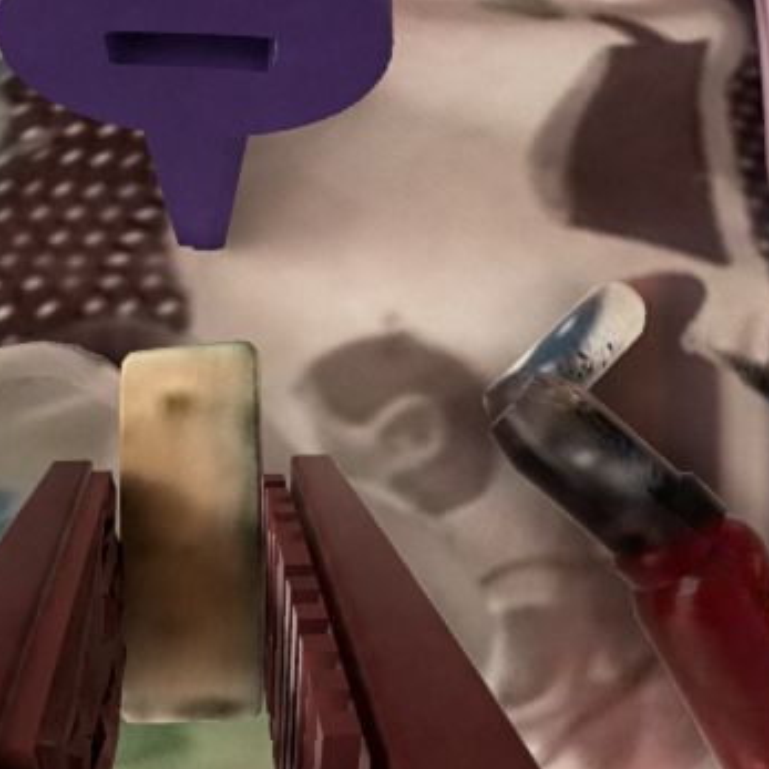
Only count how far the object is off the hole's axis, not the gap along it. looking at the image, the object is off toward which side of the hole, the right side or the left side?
the right side
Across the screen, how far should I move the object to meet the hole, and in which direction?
2.3 mm to the left
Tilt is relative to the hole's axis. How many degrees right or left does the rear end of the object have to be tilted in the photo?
5° left.
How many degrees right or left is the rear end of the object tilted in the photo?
5° right.
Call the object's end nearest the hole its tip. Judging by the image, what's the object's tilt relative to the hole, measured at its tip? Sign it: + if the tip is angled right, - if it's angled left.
-5°
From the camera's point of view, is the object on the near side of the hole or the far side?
The far side.
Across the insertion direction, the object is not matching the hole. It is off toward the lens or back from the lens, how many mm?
Back from the lens, 9.0 mm.
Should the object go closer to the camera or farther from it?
Closer
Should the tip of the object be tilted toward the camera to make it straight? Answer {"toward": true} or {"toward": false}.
{"toward": false}
